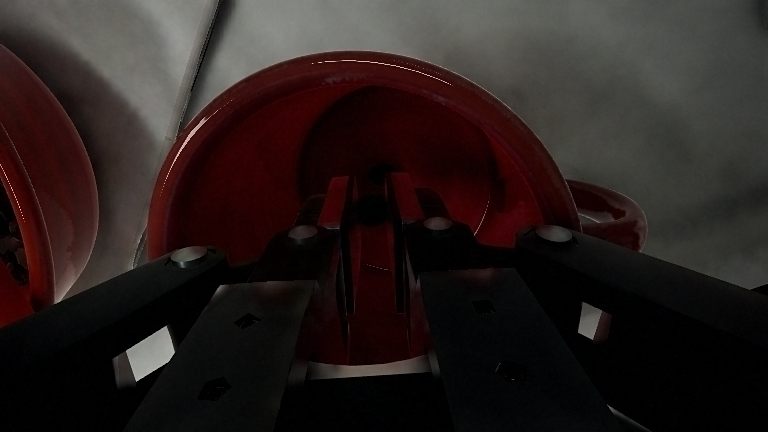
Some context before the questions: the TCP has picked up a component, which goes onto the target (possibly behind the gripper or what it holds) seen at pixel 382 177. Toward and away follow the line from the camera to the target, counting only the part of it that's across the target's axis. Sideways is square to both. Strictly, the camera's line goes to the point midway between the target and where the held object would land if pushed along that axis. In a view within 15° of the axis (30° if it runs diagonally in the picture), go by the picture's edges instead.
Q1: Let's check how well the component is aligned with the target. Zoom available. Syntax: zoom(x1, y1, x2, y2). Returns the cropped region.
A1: zoom(340, 150, 440, 250)
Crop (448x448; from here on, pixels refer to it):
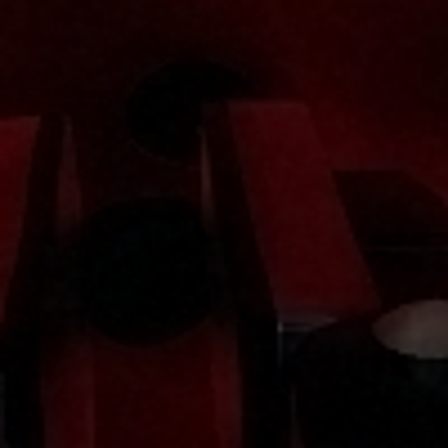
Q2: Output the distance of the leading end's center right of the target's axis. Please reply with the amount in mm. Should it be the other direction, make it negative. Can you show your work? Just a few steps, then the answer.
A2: Leading end at (150, 261), target at (189, 121)
Gap along the axis ≈ 34.4 mm
Pushed straight on, it lands at (217, 124)
Its miss has a component of 26.3 px right
Scale that way ≈ 12.18 px/mm
Offset = 26.3 / 12.18 = 2.2 mm
So: +2.2
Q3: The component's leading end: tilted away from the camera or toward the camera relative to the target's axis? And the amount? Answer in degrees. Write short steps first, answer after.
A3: If it were straight, the component would be seen about 21° from end-on
It's seen about 10° from end-on
Its rear end leans 21 - 10 = 11° toward the camera, so its leading end points away from the camera
So: away, 11°
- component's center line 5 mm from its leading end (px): (144, 274)
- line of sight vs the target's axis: 17°
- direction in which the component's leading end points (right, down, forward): [0.05, -0.18, 0.98]
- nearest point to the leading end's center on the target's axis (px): (114, 257)
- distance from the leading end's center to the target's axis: 2.3 mm
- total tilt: 11°
